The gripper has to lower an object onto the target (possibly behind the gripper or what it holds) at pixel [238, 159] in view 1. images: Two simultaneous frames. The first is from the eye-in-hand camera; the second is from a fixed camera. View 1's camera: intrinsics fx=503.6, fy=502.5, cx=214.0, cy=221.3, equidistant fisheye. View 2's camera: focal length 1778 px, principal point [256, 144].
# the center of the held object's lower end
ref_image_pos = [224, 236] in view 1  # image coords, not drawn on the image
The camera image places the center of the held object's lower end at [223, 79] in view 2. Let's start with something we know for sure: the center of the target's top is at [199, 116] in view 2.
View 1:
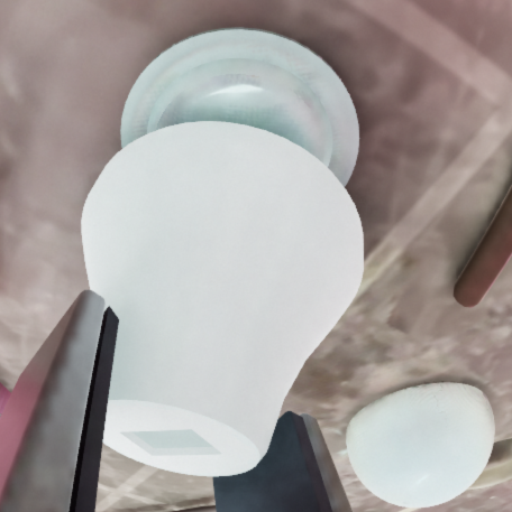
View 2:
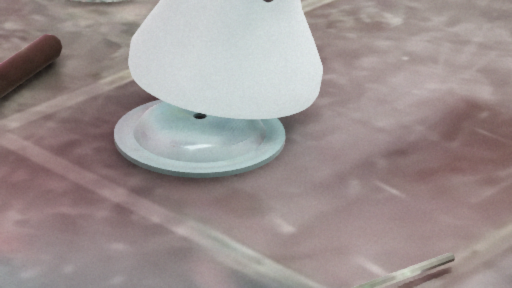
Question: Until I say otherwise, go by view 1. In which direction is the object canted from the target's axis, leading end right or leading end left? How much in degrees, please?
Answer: 6.1° right
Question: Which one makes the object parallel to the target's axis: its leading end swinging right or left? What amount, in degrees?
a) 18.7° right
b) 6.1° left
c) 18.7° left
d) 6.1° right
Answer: b
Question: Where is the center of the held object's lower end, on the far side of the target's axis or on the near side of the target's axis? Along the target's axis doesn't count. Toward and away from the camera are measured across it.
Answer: far side
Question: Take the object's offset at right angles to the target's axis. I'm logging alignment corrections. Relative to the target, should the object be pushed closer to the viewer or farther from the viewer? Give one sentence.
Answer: It should be pushed closer to the viewer.
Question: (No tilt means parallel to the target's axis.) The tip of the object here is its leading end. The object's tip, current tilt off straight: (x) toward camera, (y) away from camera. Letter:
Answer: x
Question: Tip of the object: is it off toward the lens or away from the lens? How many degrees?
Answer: Toward the lens, 5.1°
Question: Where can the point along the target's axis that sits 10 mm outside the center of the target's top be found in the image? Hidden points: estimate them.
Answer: [235, 186]
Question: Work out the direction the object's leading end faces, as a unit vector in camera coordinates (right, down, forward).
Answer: [0.19, -0.66, 0.73]
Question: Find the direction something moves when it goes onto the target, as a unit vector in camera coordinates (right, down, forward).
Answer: [0.08, -0.61, 0.79]
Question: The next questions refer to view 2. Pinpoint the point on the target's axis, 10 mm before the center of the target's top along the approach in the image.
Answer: [200, 85]
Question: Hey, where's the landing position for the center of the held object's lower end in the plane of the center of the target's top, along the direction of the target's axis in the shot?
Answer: [223, 94]
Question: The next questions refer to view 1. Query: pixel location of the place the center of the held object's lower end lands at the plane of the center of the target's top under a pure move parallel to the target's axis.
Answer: [225, 222]
